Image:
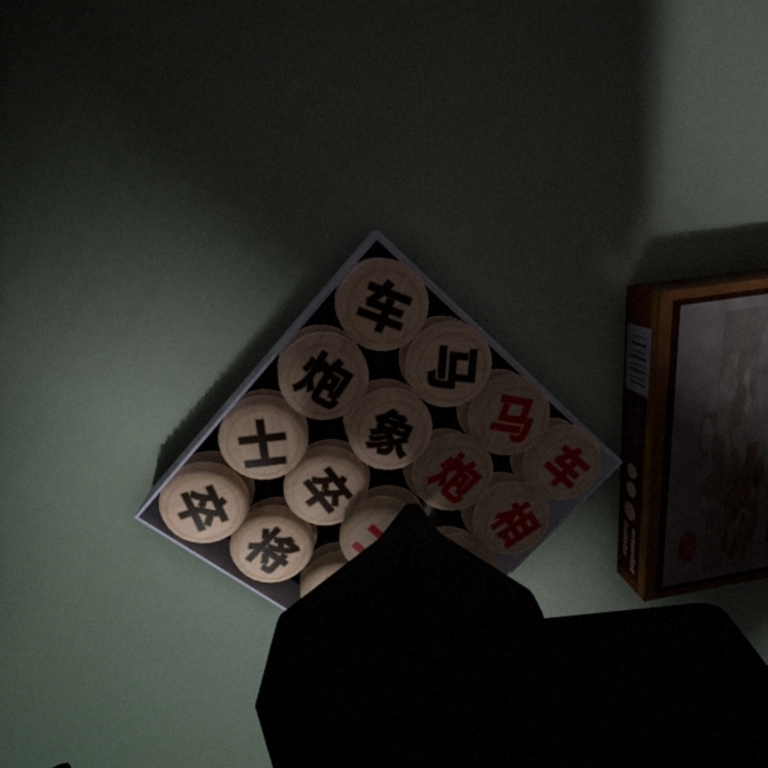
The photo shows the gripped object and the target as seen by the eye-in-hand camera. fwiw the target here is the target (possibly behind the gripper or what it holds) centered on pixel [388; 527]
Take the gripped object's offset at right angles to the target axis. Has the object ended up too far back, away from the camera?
No
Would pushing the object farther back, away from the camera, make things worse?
No
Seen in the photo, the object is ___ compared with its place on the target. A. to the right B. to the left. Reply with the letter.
B
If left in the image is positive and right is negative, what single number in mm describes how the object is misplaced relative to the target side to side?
+2 mm
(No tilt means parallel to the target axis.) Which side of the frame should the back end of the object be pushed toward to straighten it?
Right
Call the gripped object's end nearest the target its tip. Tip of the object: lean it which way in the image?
Left
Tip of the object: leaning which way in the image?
Right
